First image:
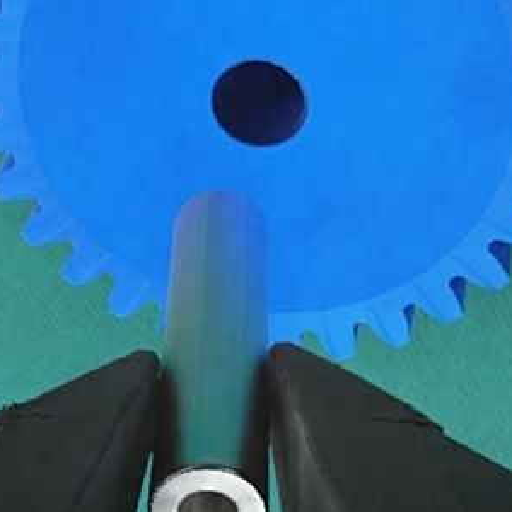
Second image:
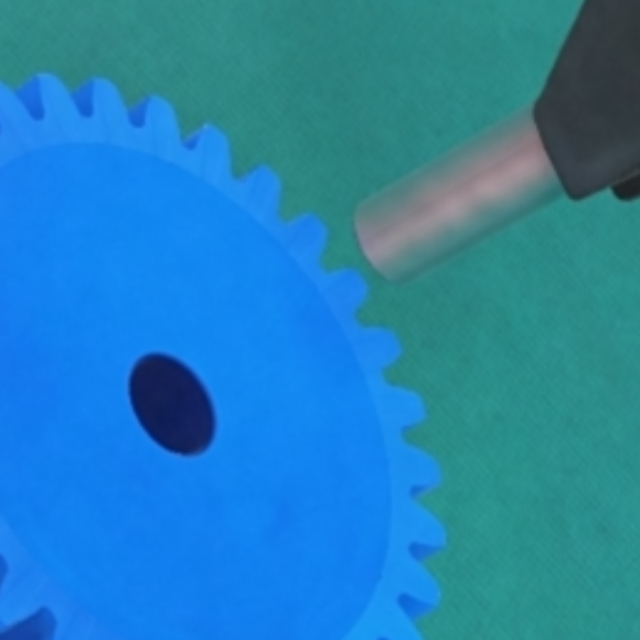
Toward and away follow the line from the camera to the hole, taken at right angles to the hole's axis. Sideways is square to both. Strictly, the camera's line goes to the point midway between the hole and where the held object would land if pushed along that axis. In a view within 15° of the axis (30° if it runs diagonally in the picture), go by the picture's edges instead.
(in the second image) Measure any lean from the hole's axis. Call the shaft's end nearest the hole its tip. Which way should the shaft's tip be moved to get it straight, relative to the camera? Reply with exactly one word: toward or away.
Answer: away

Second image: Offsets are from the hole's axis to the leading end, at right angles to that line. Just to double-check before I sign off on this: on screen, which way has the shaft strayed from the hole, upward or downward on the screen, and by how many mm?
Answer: Upward, 2.7 mm

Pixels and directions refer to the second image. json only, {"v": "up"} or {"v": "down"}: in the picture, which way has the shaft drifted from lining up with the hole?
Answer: {"v": "up"}

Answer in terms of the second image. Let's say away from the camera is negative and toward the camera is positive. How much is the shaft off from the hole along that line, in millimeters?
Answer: -2.3 mm

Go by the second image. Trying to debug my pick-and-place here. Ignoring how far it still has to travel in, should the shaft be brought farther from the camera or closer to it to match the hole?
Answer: Closer
